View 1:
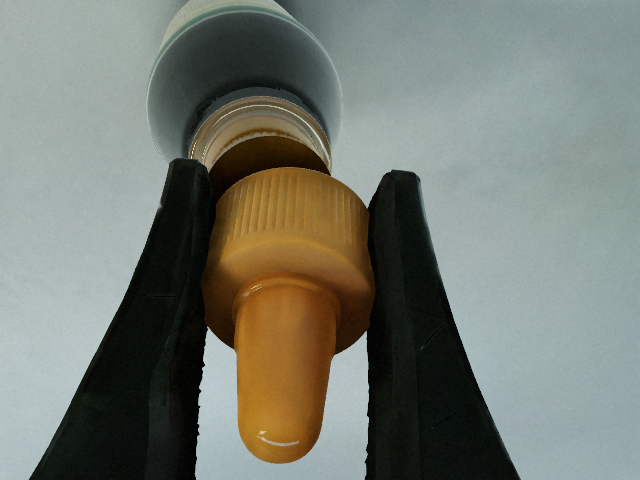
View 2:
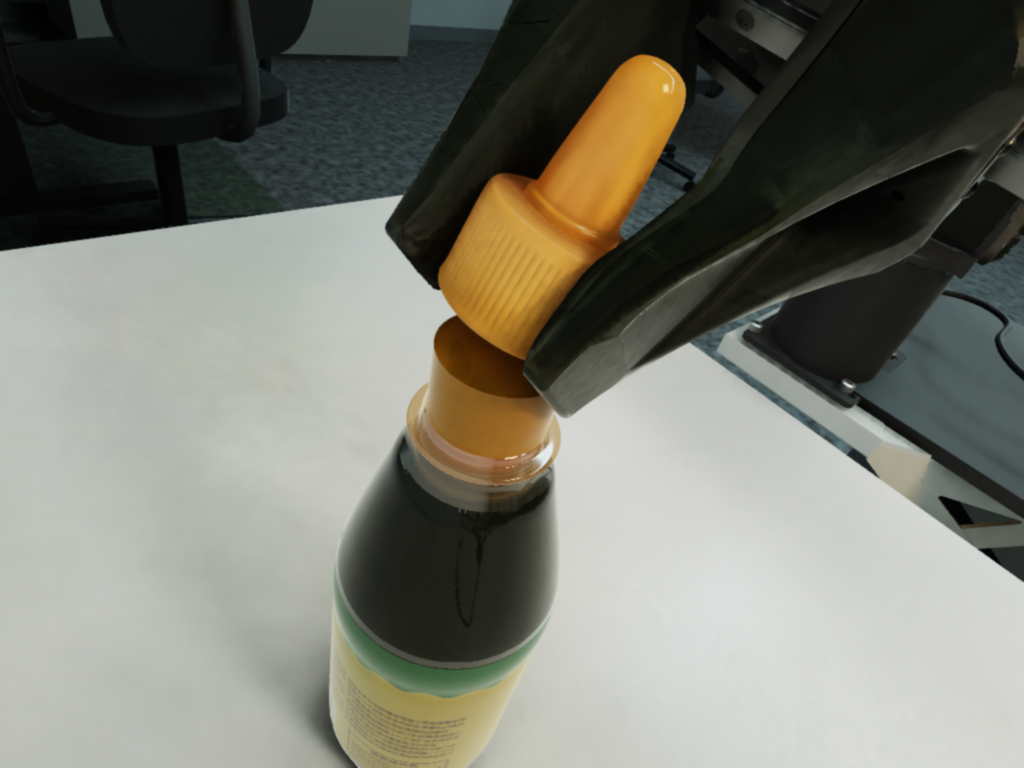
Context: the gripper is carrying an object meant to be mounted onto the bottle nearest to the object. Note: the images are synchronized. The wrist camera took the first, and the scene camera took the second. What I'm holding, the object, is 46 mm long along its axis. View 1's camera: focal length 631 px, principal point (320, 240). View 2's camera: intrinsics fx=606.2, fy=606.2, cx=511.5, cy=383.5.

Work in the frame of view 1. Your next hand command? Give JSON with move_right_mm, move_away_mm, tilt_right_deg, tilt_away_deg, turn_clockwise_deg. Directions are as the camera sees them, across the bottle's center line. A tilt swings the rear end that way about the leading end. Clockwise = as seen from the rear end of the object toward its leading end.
{"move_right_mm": -2.3, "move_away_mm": -6.1, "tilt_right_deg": 12, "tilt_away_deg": -12, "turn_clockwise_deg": 0}
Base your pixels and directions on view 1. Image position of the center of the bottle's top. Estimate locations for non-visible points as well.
(269, 200)
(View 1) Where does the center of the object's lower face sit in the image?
(291, 234)
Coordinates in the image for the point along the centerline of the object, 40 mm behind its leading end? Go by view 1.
(280, 414)
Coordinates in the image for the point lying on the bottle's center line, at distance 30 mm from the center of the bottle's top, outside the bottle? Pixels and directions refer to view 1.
(288, 275)
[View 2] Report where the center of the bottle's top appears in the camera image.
(503, 350)
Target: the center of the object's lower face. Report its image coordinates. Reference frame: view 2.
(514, 310)
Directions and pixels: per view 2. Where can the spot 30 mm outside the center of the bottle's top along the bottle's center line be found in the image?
(543, 193)
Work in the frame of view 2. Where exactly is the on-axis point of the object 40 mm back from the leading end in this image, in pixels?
(641, 104)
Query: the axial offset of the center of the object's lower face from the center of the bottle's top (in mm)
4.5 mm
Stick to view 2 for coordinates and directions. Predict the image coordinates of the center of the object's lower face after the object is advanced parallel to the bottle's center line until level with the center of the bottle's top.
(509, 330)
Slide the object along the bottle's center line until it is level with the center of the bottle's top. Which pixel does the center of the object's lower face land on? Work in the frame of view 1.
(288, 224)
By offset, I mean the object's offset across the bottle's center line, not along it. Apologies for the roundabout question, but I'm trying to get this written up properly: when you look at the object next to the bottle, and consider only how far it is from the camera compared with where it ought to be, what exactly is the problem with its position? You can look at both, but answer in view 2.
It's too far from the camera
